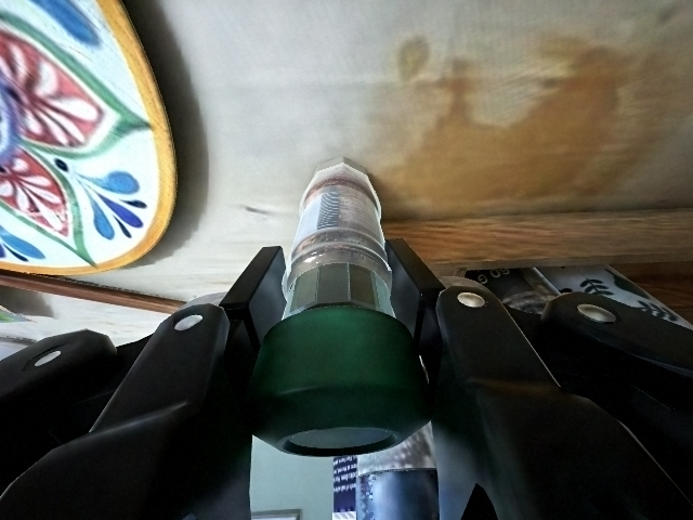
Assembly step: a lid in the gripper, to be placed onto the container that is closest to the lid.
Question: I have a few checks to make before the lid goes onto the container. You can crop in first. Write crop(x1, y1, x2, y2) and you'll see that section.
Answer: crop(190, 190, 490, 490)
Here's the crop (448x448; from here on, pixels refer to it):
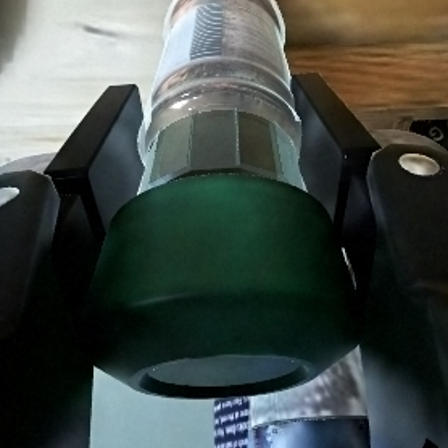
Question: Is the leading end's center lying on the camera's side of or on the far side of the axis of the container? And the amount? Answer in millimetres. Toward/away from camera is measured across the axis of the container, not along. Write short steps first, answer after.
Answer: Leading end at [221, 242], container at [222, 217]
Gap along the axis ≈ 7.3 mm
Pushed straight on, it lands at [221, 206]
Its miss has a component of 10.4 px towards the camera
Scale that way ≈ 2.77 px/mm
Offset = 10.4 / 2.77 = 3.8 mm
So: Camera's side, 3.8 mm
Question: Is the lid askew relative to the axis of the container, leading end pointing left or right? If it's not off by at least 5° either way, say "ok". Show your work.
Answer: Leading end at [221, 242]
10 mm back along its center line: [223, 303]
If it were straight, that would be at [221, 303]
The difference has a component of 1.4 px right
At about 6.33 px/mm, that's 1.4 / 6.33 = 0.2 mm
Its tail end leans asin(0.2 / 10) = 1° that way, so its leading end points left
So: ok
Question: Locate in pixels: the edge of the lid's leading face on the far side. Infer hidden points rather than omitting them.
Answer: [221, 287]
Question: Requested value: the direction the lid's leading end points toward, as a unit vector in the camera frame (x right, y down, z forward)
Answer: [-0.05, -0.64, 0.76]
